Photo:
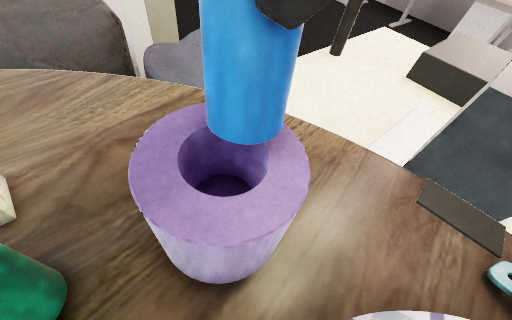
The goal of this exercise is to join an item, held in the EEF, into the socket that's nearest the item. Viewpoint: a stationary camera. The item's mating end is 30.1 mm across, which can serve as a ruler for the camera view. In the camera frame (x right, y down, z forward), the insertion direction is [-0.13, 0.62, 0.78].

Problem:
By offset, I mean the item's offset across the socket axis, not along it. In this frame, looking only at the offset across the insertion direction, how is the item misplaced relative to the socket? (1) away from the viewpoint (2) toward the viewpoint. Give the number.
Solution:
1
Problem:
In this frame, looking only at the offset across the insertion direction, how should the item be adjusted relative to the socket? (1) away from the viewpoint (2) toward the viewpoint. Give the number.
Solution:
2
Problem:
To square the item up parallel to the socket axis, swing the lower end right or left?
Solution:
left
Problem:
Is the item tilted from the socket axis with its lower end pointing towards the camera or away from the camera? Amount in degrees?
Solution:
8.6 degrees towards
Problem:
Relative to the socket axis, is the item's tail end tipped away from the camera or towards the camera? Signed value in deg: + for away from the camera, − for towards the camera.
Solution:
8.6
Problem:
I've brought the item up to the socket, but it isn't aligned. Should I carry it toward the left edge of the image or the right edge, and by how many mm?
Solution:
The left edge, 6.6 mm
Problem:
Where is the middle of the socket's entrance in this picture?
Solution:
(224, 156)
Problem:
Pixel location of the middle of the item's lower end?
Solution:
(244, 121)
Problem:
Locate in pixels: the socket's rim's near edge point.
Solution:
(220, 196)
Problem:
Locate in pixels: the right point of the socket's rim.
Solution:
(269, 159)
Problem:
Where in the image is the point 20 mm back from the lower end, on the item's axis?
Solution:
(248, 71)
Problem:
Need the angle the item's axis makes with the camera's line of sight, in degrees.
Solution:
56.5
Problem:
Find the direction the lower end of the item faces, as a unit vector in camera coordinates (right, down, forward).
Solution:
[-0.10, 0.73, 0.68]
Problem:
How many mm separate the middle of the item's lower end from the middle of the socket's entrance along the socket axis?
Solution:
4.4 mm
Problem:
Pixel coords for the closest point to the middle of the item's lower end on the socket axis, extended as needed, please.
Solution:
(224, 148)
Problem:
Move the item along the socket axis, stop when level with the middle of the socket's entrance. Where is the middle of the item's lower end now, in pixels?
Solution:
(243, 129)
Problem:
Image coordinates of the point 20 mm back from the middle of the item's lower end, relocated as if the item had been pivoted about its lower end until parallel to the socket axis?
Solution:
(250, 76)
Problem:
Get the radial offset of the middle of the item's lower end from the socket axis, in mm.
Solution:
16.0
